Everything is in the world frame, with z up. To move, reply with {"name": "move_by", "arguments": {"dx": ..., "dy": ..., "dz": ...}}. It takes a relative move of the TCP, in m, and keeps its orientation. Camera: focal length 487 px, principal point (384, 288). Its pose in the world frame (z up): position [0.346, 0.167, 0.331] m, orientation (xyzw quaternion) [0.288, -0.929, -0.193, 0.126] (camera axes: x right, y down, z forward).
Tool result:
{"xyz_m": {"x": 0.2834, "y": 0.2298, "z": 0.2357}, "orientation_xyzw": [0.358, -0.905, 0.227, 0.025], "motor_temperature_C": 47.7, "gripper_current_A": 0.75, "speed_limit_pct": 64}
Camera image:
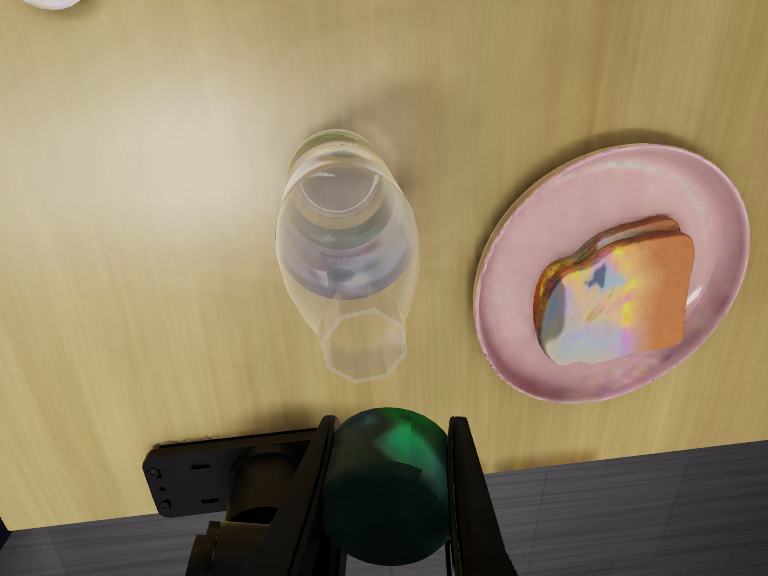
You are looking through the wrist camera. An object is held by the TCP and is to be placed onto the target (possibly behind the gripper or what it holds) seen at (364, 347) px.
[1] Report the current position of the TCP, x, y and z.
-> {"x": 0.2834, "y": 0.2298, "z": 0.2357}
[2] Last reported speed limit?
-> 64%
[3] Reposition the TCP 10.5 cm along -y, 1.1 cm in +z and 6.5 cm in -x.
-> {"name": "move_by", "arguments": {"dx": -0.0650, "dy": -0.1050, "dz": 0.0110}}
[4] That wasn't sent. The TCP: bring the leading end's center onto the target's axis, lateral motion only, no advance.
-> {"name": "move_by", "arguments": {"dx": 0.0134, "dy": -0.0114, "dz": 0.0000}}
